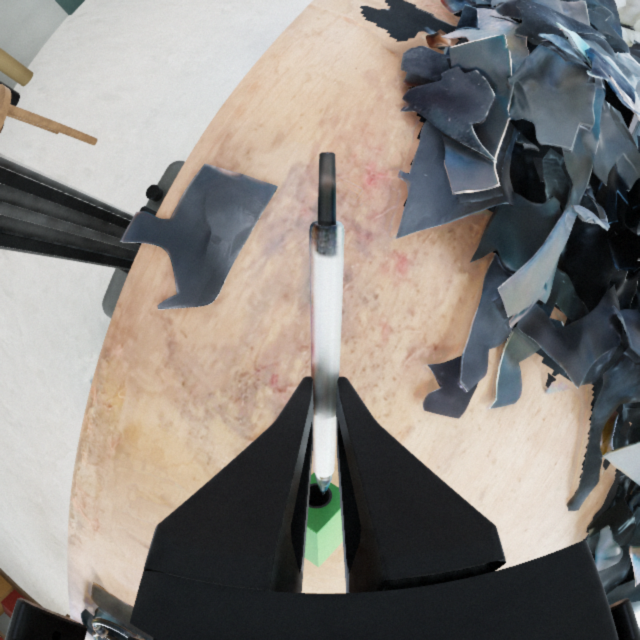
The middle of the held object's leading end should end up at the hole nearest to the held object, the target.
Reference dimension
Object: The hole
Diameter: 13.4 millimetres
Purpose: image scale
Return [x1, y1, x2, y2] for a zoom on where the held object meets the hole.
[280, 430, 380, 530]
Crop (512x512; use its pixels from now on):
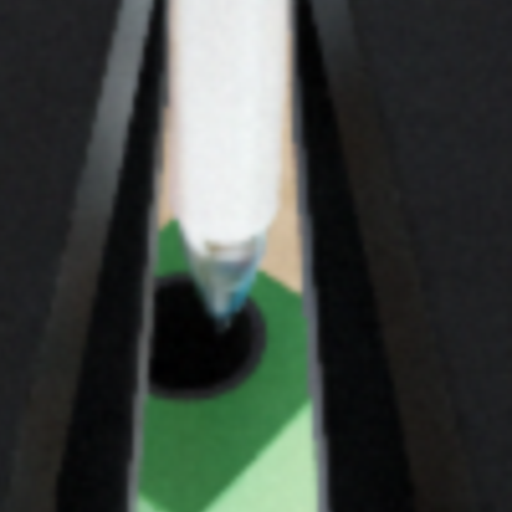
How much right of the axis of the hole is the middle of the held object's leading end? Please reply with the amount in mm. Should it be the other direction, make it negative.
+3.5
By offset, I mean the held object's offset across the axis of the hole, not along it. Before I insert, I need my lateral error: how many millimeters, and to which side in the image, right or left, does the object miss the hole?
3.5 mm, right
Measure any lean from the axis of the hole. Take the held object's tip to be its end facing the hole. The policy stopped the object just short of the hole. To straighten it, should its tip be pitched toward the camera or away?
Its tip should be pitched toward the camera.
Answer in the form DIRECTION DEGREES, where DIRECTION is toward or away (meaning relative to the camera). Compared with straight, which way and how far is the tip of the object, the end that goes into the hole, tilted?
away 4
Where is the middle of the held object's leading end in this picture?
[222, 331]
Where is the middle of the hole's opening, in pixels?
[186, 335]
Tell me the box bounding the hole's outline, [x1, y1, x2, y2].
[119, 282, 254, 391]
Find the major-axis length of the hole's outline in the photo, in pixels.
135 px
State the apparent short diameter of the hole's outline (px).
108 px
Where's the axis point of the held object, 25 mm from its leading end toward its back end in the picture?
[224, 199]
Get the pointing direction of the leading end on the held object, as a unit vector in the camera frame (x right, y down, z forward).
[0.00, 0.86, 0.50]
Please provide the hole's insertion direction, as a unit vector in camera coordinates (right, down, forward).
[0.01, 0.89, 0.45]
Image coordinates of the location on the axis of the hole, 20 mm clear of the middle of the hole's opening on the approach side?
[182, 222]
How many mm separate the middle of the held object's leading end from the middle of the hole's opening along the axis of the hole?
1.1 mm
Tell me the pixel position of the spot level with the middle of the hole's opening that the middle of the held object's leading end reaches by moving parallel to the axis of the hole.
[222, 336]
